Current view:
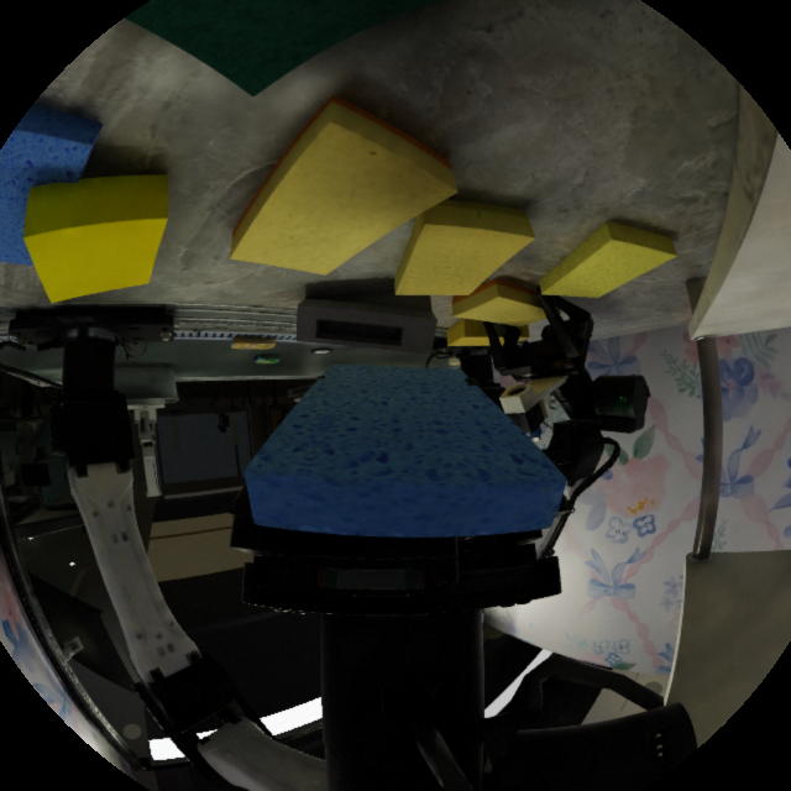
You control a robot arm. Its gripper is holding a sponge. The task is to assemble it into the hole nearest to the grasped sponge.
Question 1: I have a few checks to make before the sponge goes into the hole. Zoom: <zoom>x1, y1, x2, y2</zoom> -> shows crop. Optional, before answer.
<zoom>250, 240, 730, 720</zoom>
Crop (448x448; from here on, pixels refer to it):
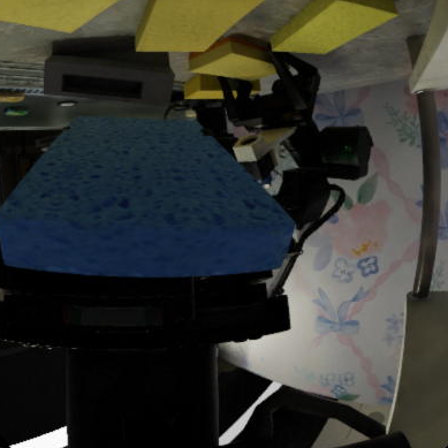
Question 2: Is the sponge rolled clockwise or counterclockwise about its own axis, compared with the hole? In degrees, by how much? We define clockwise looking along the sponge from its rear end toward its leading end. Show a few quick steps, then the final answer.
Across its leading end, its midline runs from (75, 127) to (196, 132)
Matched to the hole, that would run from (75, 123) to (195, 137)
So it's rolled about 5° counterclockwise
Answer: Counterclockwise, 5°
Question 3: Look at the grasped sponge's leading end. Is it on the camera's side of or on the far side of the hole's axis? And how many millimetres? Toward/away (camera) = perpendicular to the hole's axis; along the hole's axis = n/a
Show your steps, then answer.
Leading end at (136, 129), hole at (101, 86)
Gap along the axis ≈ 108.4 mm
Pushed straight in, it lands at (130, 83)
Its miss has a component of 4.6 px towards the camera
Scale that way ≈ 1.01 px/mm
Offset = 4.6 / 1.01 = 4.6 mm
Answer: Camera's side, 4.6 mm
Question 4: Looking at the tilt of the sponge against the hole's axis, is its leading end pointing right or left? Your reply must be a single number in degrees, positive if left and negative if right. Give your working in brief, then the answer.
Leading end at (136, 129)
50 mm back along its center line: (139, 156)
If it were straight, that would be at (141, 173)
The difference has a component of 3.9 px left
At about 2.16 px/mm, that's 3.9 / 2.16 = 1.8 mm
Its rear end leans asin(1.8 / 50) = 2° that way, so its leading end points right
Answer: -2
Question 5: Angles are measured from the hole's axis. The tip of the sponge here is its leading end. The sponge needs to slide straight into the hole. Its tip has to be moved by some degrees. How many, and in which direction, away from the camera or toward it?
10 degrees, toward the camera.
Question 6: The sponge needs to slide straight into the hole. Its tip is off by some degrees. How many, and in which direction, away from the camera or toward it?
10 degrees, away from the camera.
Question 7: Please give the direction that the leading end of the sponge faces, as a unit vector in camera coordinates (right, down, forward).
[-0.02, -0.29, 0.96]
